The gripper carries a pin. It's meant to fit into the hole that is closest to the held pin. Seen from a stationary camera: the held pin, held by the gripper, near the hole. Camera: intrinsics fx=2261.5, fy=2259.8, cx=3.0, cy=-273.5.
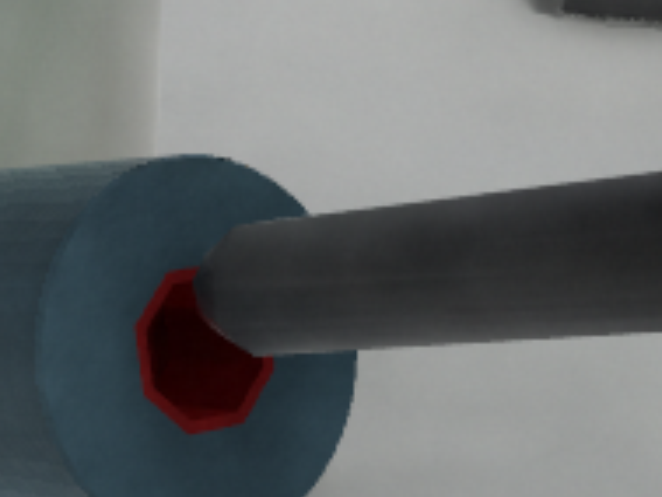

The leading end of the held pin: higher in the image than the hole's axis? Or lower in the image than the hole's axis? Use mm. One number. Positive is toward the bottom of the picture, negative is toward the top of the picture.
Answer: -4
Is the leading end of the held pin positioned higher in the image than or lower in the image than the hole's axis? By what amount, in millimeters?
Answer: Higher, 4 mm
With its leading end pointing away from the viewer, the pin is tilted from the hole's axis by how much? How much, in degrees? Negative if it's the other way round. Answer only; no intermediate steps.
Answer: -7.1
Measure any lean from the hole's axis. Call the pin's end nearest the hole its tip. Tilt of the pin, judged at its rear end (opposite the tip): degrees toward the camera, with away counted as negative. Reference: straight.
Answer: -7.1°
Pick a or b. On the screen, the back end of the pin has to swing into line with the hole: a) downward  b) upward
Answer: a
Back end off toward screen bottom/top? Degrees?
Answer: Toward screen top, 4.1°
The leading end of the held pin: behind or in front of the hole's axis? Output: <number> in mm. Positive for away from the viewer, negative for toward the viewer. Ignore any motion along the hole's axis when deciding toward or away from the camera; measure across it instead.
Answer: -1
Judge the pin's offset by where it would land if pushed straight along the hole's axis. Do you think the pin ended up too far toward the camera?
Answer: Yes
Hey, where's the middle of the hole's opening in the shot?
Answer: (205, 347)
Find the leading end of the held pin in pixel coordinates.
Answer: (221, 291)
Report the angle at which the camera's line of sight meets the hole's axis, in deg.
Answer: 33.4 degrees
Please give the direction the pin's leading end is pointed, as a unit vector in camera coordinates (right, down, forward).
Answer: [-0.58, 0.25, 0.77]
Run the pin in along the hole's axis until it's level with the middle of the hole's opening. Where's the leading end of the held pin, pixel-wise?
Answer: (187, 290)
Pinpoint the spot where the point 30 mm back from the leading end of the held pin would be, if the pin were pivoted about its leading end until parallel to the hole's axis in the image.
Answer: (536, 295)
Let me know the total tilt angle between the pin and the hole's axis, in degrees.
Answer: 8.1 degrees
